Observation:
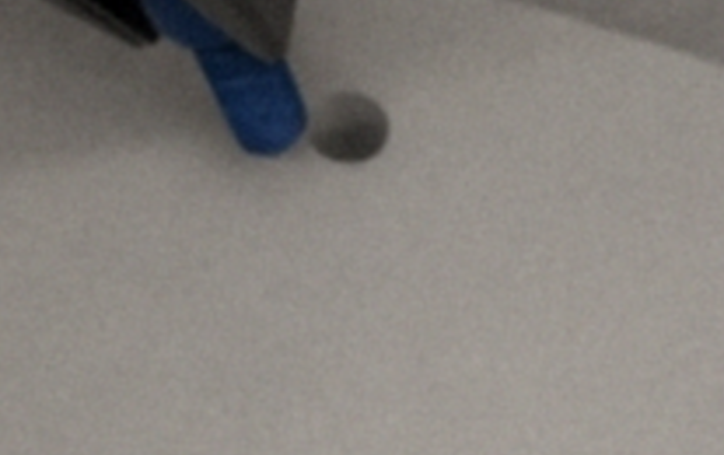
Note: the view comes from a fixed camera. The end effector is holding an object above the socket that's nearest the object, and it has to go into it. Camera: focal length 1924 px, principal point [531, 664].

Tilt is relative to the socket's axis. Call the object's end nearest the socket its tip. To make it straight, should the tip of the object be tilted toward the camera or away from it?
The tip should be tilted 5° away from the camera.
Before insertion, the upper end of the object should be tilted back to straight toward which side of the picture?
Right
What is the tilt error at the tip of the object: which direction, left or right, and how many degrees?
Right, 15°
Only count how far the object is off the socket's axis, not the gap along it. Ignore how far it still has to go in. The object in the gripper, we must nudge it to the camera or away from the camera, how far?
Away from the camera, 2 mm.
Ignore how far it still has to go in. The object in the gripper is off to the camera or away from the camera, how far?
To the camera, 2 mm.
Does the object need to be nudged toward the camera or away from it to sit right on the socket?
Away from it
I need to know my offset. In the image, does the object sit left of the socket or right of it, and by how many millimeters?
Left of it, 8 mm
